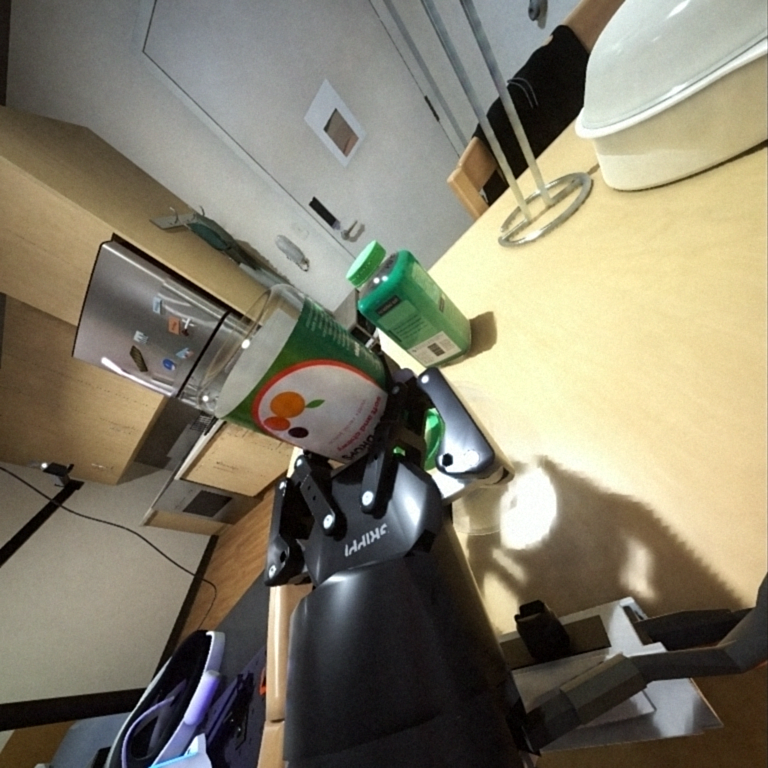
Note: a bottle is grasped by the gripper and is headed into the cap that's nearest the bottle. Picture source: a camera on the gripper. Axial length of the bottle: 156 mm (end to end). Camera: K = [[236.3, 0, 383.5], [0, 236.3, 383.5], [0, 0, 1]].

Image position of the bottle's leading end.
x=407, y=438
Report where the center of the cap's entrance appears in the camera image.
x=416, y=435
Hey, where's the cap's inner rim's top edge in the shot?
x=429, y=410
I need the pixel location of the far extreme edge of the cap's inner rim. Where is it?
x=400, y=426
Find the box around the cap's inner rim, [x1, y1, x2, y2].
[395, 409, 440, 464]
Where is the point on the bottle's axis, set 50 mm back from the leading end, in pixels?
x=371, y=416
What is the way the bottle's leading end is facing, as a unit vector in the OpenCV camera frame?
[0.64, 0.48, 0.61]
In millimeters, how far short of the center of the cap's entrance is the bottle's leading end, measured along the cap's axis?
11.4 mm
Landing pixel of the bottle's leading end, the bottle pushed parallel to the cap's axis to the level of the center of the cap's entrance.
x=415, y=442
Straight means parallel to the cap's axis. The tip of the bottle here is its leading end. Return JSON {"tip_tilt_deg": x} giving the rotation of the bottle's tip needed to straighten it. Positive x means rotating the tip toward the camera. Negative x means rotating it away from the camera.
{"tip_tilt_deg": 8}
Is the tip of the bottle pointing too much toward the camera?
No
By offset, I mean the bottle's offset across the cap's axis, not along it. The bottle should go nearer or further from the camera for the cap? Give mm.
Further, 3.8 mm.
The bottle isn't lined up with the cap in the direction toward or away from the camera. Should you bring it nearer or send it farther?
Farther
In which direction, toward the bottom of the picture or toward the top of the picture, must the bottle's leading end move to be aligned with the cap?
up
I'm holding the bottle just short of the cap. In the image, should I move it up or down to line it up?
up
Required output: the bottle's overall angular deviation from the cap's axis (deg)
8 degrees
